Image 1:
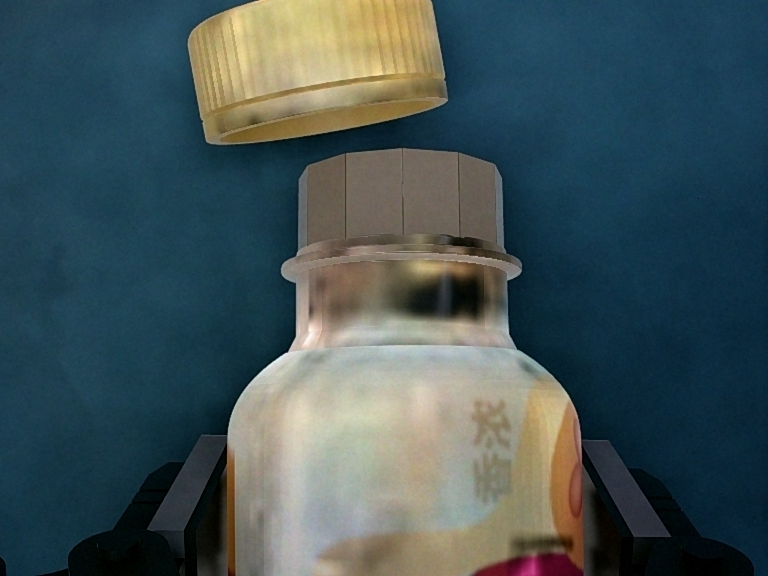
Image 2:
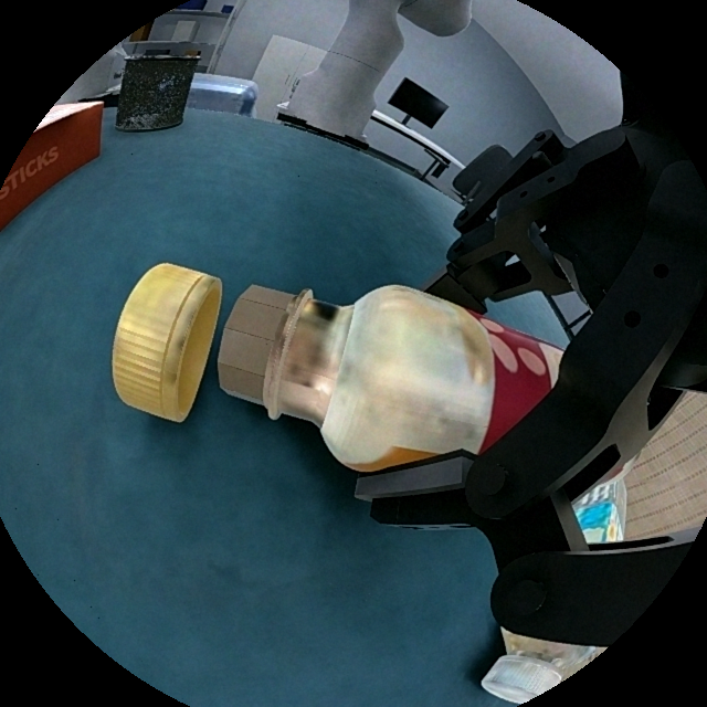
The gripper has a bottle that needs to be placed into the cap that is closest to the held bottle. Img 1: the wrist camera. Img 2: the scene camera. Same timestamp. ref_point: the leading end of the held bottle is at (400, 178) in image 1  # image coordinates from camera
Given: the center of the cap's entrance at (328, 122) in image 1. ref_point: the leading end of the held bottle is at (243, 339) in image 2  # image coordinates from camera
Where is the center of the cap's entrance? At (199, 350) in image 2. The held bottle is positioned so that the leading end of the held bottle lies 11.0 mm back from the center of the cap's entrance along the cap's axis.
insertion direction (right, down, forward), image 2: [-0.89, -0.27, -0.37]
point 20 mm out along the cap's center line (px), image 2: (267, 370)
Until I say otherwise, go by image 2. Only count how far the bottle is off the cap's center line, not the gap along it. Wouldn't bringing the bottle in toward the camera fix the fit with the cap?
Yes
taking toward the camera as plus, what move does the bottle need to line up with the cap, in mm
+8.7 mm
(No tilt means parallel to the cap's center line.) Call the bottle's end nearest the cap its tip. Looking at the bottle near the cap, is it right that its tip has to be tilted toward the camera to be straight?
Yes
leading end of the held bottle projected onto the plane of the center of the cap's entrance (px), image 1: (389, 114)
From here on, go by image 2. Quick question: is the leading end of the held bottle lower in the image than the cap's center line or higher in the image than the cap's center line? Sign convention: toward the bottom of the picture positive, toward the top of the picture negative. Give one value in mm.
-6.6
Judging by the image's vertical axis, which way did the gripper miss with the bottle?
Up
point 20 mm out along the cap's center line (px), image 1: (349, 243)
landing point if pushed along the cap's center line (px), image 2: (210, 329)
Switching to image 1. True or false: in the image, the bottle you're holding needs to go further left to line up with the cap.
True
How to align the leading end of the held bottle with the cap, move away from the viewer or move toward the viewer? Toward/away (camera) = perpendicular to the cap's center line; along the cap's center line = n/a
toward
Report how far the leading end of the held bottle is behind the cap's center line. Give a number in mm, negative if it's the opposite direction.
3.8
